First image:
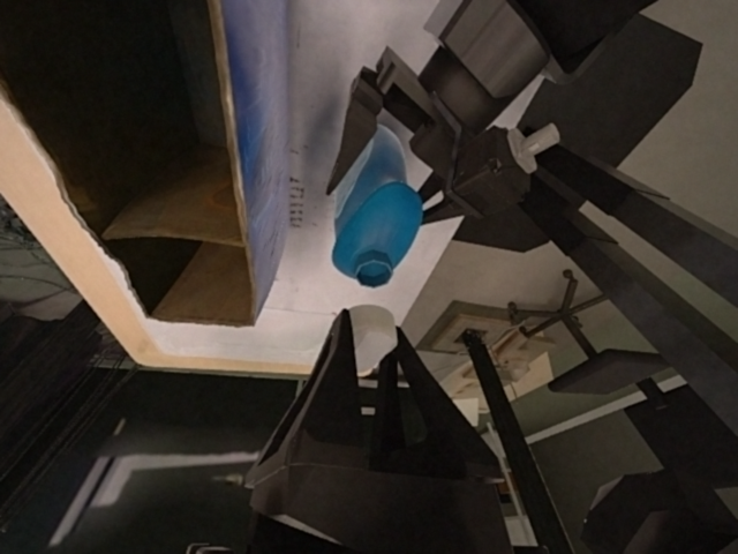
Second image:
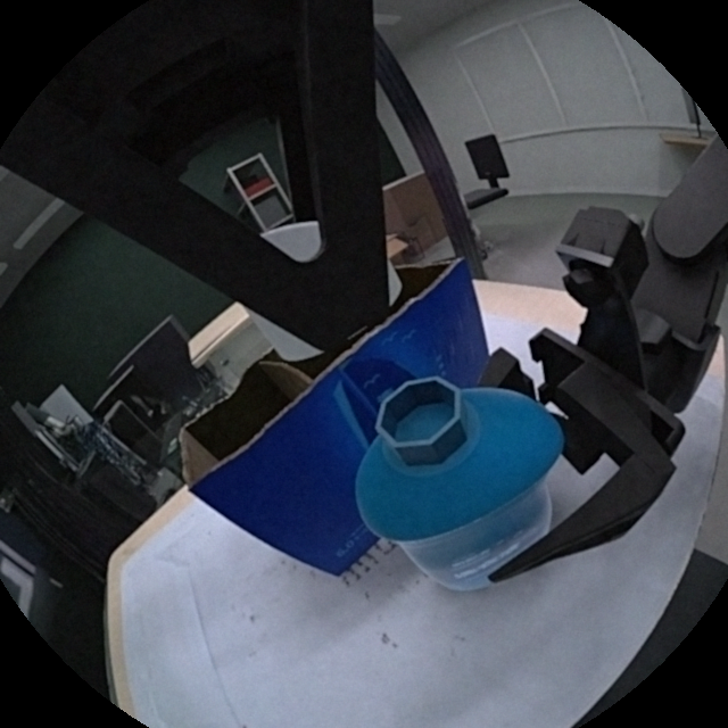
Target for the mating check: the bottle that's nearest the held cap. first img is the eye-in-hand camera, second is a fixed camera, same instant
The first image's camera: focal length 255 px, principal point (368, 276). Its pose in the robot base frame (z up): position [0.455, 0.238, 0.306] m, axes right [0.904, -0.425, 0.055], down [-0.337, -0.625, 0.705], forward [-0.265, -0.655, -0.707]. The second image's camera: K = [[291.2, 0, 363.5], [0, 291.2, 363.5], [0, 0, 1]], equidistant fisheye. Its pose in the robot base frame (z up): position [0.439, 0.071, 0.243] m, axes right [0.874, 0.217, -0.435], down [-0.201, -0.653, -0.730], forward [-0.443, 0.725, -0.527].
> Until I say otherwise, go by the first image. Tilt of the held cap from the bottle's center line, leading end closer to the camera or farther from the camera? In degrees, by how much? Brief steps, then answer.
If it were straight, the held cap would be seen about 55° from end-on
It's seen about 54° from end-on
Its back end leans 55 - 54 = 1° closer to the camera, so its leading end points farther from the camera
Answer: farther, 1°
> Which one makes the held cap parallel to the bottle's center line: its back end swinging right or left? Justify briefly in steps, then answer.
Leading end at (367, 321)
20 mm back along its center line: (367, 353)
If it were straight, that would be at (369, 353)
The difference has a component of 1.9 px left
At about 1.91 px/mm, that's 1.9 / 1.91 = 1.0 mm
Its back end leans asin(1.0 / 20) = 3° that way, so its leading end points right
Answer: right
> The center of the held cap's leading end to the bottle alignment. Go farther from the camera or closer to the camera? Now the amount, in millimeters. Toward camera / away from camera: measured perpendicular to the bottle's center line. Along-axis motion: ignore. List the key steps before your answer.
The first image: leading end at (367, 321), bottle at (373, 275)
The second image: leading end at (337, 314), bottle at (417, 409)
Let g be the gap along the axis, d the offset away from the first image's camera, and s the offset to the right in the first image
s ≈ -6.3 mm
In the first image it looks 26.4 mm out along the axis: 0.7 g + 0.71 d + 0.02 s = 26.4
In the second image it looks 26.9 mm out along the axis: 0.71 g - 0.48 d - 0.52 s = 26.9
Solving: g = 35.1 mm, d = 2.7 mm
Answer: closer, 2.7 mm
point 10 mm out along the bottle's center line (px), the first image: (375, 286)
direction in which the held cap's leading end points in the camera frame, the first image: [0.00, -0.69, 0.72]
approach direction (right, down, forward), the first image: [-0.05, -0.70, 0.71]
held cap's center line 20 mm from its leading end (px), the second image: (291, 238)
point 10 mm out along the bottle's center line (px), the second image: (405, 385)
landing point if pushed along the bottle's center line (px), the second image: (395, 413)
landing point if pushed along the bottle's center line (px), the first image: (364, 278)
